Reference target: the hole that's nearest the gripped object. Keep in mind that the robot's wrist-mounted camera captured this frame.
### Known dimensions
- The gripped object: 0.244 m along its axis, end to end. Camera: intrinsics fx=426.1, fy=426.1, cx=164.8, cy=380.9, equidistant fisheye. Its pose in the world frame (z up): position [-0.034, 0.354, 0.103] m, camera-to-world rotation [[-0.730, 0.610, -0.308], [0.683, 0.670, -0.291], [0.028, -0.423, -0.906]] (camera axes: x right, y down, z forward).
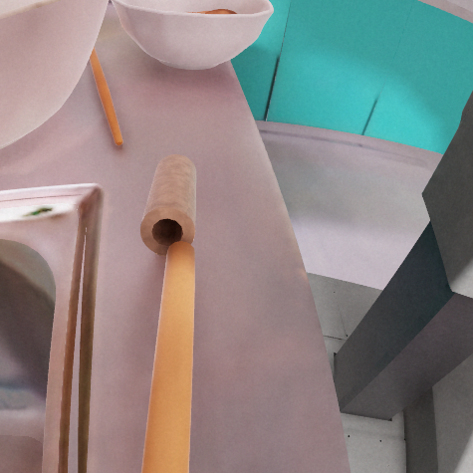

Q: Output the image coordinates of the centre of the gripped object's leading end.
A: (181, 250)
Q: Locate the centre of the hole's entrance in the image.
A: (167, 232)
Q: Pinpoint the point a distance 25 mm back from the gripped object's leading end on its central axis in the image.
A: (177, 310)
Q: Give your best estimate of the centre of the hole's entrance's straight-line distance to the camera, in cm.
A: 10.9 cm
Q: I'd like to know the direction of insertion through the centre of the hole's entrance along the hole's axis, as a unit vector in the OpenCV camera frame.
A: [0.07, -0.73, 0.68]
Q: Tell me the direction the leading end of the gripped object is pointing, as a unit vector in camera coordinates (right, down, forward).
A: [0.07, -0.74, 0.67]
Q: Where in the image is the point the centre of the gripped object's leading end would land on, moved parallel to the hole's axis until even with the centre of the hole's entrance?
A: (181, 247)
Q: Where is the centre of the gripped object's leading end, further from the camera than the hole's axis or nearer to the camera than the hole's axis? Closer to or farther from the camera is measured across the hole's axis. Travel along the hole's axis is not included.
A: further
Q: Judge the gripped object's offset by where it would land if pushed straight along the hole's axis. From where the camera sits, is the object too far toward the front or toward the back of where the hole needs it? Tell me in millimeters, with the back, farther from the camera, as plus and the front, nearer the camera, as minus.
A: +4.0 mm
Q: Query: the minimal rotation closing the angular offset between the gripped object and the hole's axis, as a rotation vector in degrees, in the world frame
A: [0, 0, 0]
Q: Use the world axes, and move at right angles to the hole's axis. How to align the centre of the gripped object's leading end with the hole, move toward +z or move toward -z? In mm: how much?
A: 3.9 mm +z
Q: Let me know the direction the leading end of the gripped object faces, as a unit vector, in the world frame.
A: [-0.70, -0.64, -0.30]
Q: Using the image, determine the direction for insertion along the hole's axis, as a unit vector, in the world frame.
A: [-0.70, -0.64, -0.31]
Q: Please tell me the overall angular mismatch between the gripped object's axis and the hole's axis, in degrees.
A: 0.6
